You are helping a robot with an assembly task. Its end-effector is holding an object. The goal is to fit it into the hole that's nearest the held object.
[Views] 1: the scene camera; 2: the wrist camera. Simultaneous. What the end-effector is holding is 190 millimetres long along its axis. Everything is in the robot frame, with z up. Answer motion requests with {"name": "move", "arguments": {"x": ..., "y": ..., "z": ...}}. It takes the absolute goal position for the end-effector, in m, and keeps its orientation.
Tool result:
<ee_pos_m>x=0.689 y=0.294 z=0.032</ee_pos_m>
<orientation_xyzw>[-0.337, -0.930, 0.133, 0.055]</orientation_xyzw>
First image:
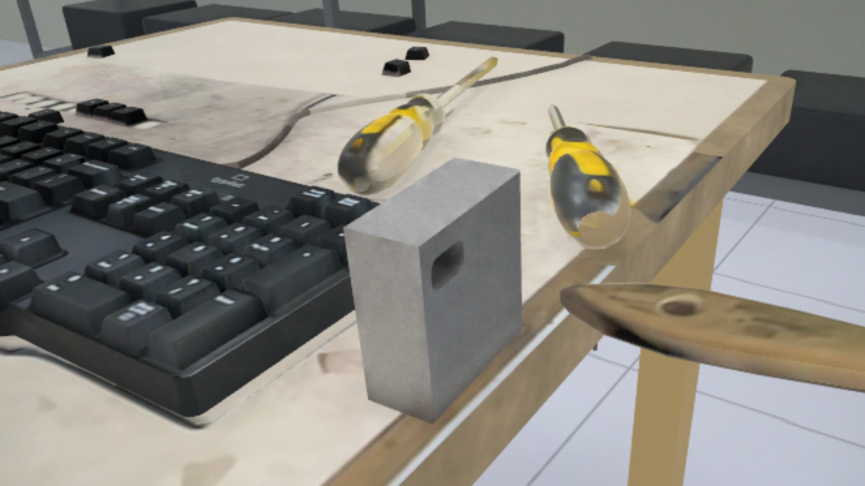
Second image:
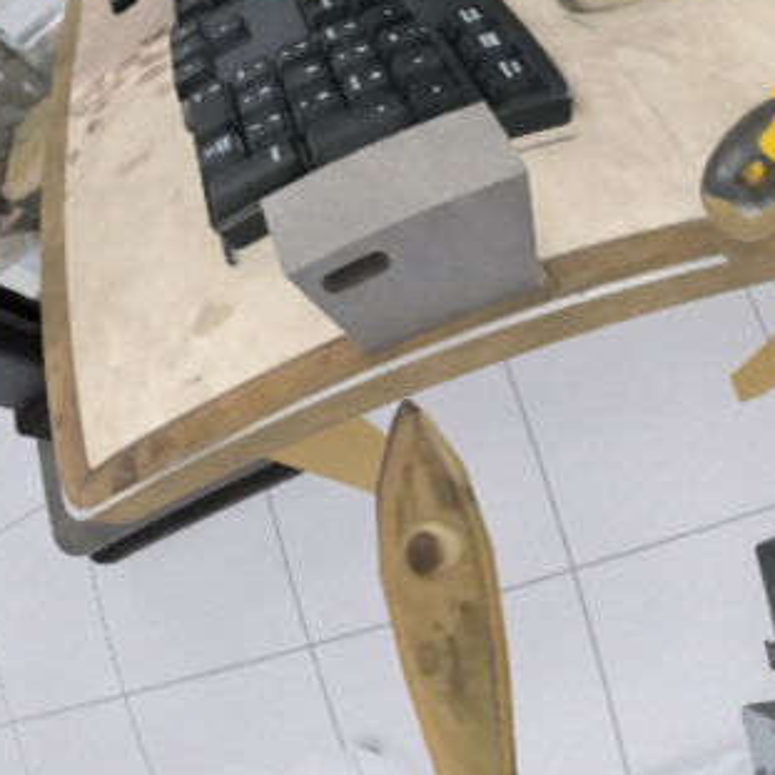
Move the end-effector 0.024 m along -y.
{"name": "move", "arguments": {"x": 0.689, "y": 0.270, "z": 0.032}}

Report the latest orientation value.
[-0.337, -0.930, 0.133, 0.055]
